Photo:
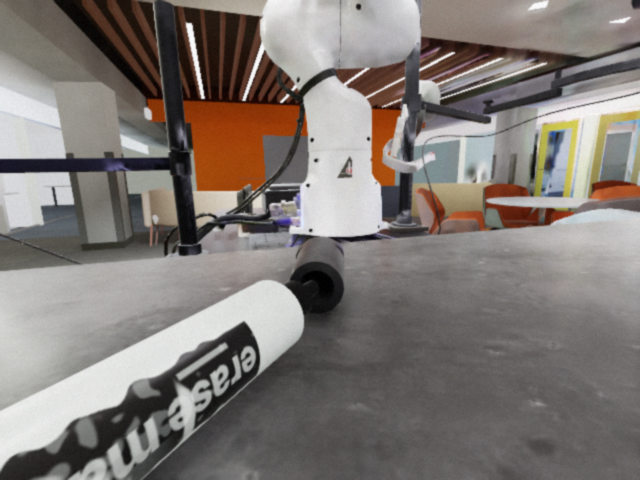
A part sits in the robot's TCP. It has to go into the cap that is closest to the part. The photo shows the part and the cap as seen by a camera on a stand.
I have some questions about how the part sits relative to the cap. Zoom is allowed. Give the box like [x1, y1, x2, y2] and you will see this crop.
[230, 210, 390, 370]
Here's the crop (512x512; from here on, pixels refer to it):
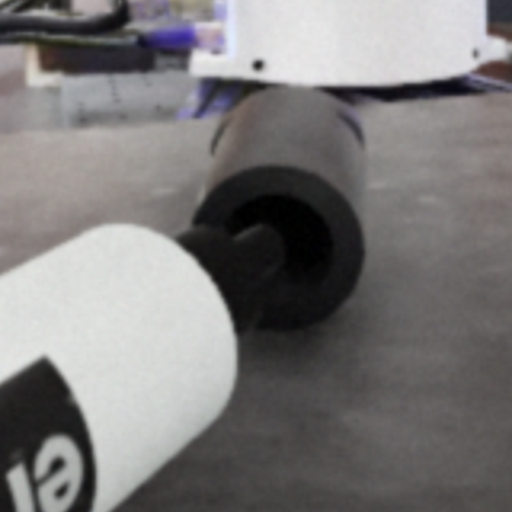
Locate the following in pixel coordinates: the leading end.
(276, 239)
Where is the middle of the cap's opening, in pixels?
(276, 249)
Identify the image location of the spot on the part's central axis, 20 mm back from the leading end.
(146, 327)
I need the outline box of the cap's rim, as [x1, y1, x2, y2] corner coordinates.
[218, 194, 333, 303]
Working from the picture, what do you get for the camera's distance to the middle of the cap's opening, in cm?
9.5 cm
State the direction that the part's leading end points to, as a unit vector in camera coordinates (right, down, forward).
[0.46, -0.20, 0.87]
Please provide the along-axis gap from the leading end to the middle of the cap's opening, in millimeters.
3
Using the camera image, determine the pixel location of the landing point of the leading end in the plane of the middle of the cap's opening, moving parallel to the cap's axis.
(278, 228)
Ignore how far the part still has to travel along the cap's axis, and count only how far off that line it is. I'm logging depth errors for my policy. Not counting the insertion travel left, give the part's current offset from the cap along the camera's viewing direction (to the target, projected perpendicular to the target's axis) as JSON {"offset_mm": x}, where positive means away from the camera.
{"offset_mm": -2}
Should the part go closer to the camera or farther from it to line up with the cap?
Farther
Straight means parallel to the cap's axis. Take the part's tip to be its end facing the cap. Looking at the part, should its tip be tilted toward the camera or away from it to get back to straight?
away
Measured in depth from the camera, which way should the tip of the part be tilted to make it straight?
Away from the camera
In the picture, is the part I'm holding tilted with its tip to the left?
No
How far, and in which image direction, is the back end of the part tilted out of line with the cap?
24° to the left
